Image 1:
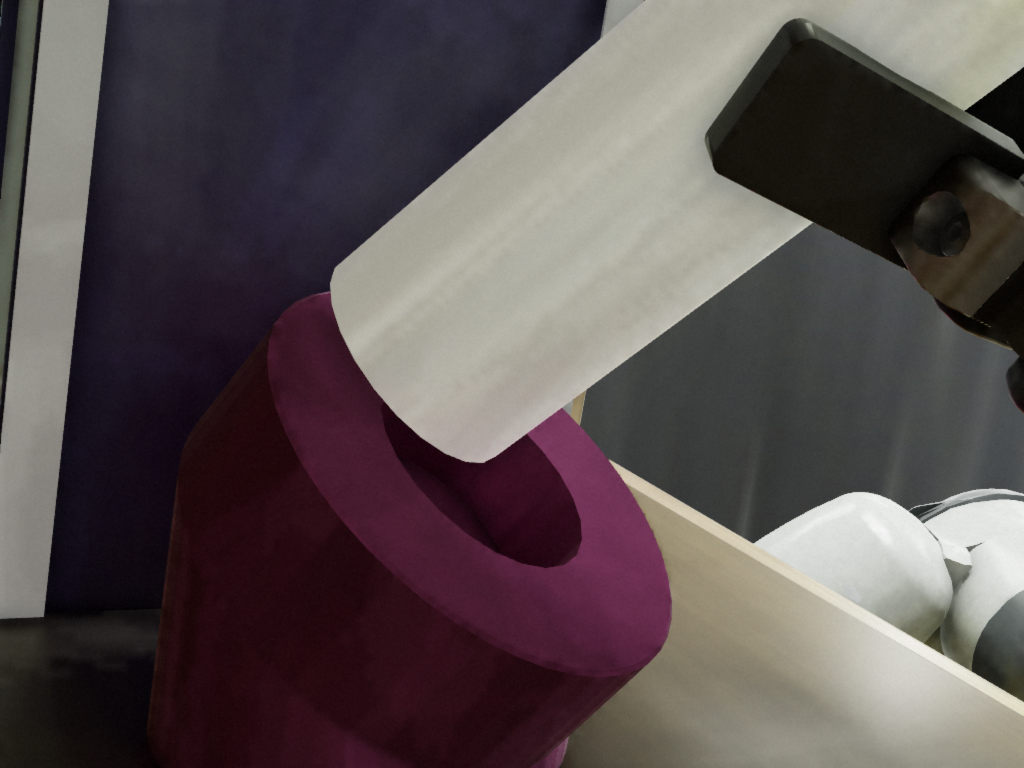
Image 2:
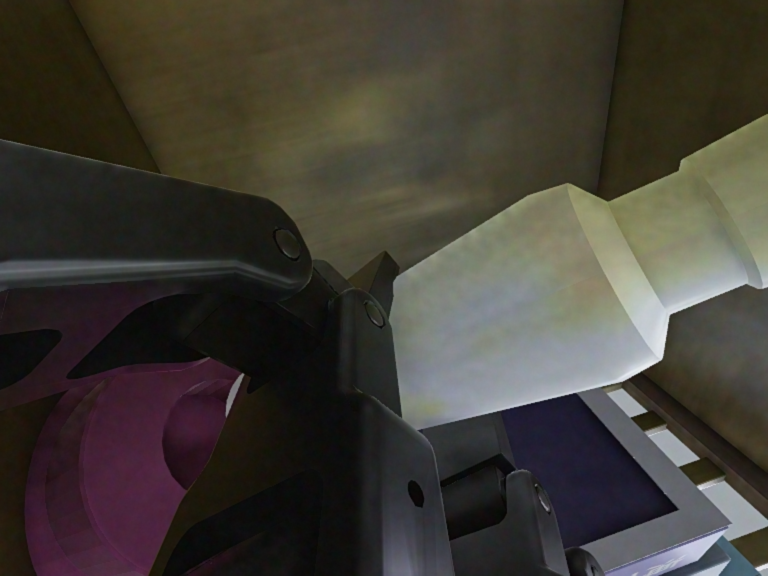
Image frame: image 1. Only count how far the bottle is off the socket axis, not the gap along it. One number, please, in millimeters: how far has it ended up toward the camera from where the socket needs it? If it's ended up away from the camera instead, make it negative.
-1.1 mm
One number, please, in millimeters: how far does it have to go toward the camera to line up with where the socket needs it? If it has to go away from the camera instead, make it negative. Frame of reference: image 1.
+1.1 mm
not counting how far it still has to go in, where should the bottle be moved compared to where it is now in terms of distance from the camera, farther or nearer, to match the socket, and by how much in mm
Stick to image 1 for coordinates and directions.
nearer, 1.1 mm
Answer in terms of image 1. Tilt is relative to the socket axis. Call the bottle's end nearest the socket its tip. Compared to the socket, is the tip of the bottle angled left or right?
Left.
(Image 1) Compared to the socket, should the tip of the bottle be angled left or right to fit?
Right.
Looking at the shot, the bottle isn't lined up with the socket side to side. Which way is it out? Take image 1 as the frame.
Left
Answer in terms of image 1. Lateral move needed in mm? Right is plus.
20.3 mm
